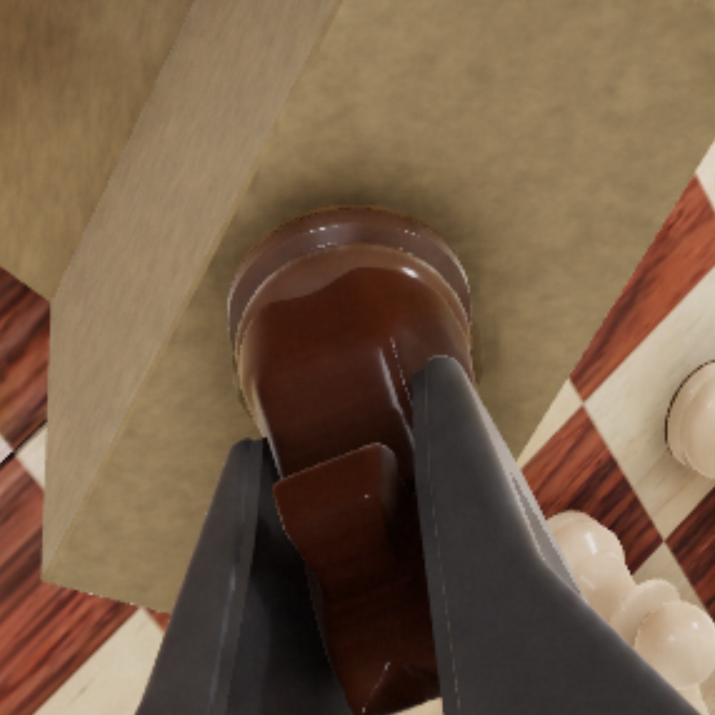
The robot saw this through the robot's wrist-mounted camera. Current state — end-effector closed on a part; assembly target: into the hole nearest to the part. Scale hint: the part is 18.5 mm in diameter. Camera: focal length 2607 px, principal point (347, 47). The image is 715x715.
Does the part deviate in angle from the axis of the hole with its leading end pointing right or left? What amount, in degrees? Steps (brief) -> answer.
Leading end at (348, 300)
30 mm back along its center line: (380, 584)
If it were straight, that would be at (380, 585)
The difference has a component of 0.7 px left
At about 15.05 px/mm, that's 0.7 / 15.05 = 0.0 mm
Its tail end leans asin(0.0 / 30) = 0° that way
So: 0°
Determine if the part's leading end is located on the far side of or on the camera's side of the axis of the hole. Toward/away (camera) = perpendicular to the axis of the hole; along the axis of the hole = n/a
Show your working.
Leading end at (348, 300), hole at (358, 365)
Gap along the axis ≈ 2.5 mm
Pushed straight in, it lands at (345, 280)
Its miss has a component of 86.6 px towards the camera
Scale that way ≈ 9.96 px/mm
Offset = 86.6 / 9.96 = 8.7 mm
So: camera's side
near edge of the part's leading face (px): (336, 204)
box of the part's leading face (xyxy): [227, 203, 468, 392]
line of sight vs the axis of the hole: 41°
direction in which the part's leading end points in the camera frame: [-0.07, -0.55, 0.83]
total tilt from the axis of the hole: 0°
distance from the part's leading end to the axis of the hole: 8.7 mm
